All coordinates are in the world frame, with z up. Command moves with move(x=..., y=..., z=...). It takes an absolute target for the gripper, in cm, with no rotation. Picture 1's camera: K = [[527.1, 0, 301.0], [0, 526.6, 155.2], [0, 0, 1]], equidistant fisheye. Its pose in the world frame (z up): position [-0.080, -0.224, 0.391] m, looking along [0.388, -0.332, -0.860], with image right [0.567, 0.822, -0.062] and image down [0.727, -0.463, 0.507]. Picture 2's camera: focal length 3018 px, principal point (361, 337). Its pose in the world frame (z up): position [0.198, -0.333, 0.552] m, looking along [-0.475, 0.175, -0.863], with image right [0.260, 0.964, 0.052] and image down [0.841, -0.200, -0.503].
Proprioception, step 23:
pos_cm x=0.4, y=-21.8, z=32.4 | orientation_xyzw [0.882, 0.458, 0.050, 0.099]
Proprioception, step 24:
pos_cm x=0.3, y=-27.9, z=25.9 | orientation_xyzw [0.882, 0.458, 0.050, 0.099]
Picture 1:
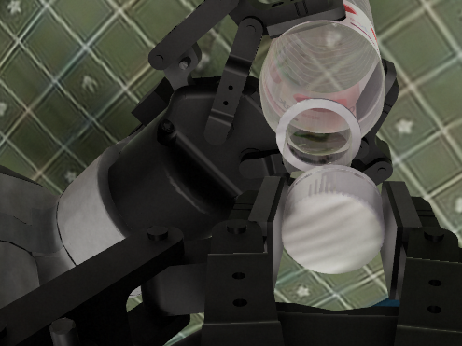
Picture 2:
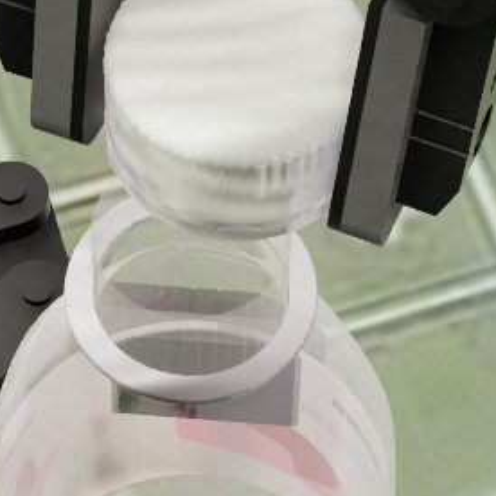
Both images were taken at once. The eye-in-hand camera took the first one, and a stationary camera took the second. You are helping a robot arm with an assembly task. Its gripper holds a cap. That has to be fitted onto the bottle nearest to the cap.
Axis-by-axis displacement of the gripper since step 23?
x=-0.1, y=-6.1, z=-6.5

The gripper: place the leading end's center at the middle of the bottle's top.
move(x=-0.2, y=-28.3, z=21.6)

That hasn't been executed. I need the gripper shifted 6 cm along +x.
move(x=6.3, y=-27.9, z=25.9)
